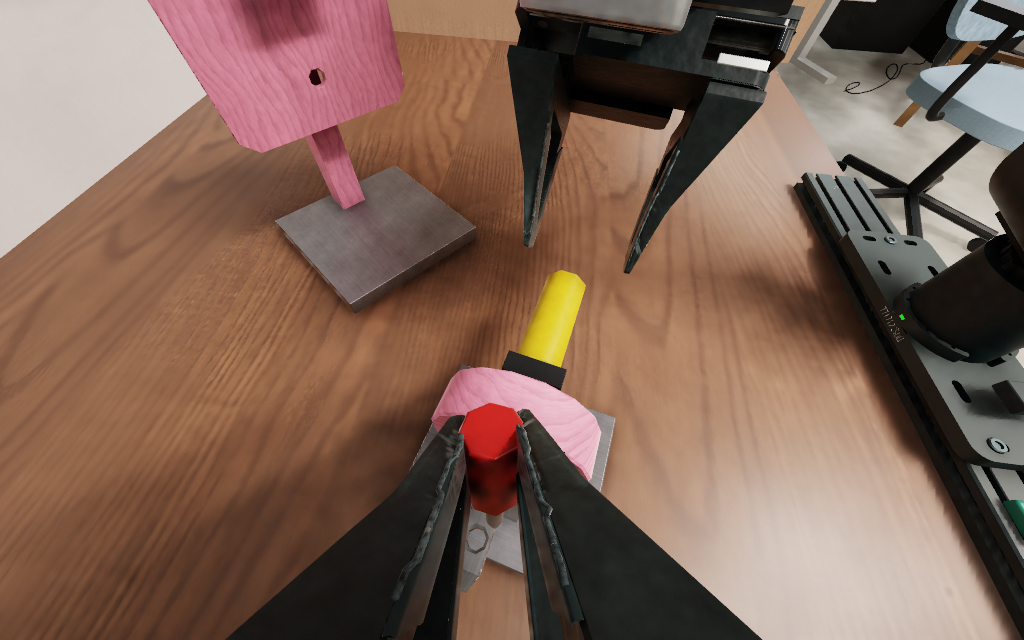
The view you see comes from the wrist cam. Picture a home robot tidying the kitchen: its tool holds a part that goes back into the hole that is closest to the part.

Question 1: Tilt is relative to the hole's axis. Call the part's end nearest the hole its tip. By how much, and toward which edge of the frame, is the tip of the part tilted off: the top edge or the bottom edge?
16° toward the bottom edge

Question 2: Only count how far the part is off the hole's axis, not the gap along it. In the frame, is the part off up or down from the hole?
up

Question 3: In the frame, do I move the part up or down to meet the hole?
down

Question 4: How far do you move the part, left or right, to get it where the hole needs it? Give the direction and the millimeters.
7.0 mm left
